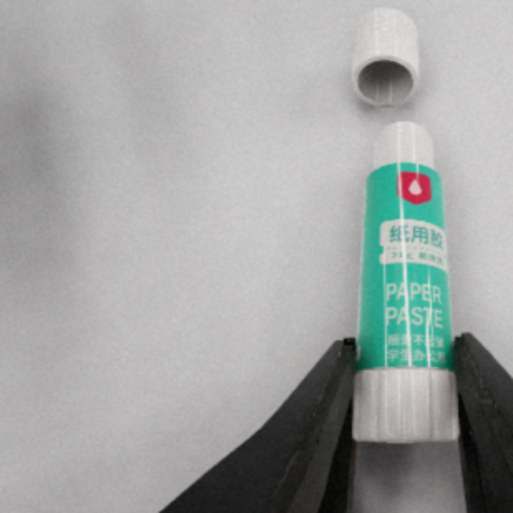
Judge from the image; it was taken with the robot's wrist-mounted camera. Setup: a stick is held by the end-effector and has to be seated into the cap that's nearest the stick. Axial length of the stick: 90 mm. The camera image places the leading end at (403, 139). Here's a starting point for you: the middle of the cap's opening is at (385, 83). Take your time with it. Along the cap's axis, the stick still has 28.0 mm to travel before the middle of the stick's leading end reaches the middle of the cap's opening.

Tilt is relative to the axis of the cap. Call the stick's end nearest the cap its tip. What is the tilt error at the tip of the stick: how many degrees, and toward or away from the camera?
3° away from the camera
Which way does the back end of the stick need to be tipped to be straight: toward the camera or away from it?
The back end needs to be tipped away from the camera.
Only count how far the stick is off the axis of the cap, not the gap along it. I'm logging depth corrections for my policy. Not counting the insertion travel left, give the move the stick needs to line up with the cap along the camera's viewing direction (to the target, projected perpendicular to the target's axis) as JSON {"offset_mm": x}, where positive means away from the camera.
{"offset_mm": 2.4}
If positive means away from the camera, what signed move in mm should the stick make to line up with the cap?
+2.4 mm
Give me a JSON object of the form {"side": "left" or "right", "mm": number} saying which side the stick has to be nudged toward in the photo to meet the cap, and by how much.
{"side": "left", "mm": 6.5}
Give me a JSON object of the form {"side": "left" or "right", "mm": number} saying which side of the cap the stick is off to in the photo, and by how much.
{"side": "right", "mm": 6.5}
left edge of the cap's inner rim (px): (357, 83)
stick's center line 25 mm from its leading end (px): (404, 202)
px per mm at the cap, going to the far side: 2.1
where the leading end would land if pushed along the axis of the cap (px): (403, 78)
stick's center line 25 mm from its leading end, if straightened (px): (404, 204)
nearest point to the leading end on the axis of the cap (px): (384, 144)
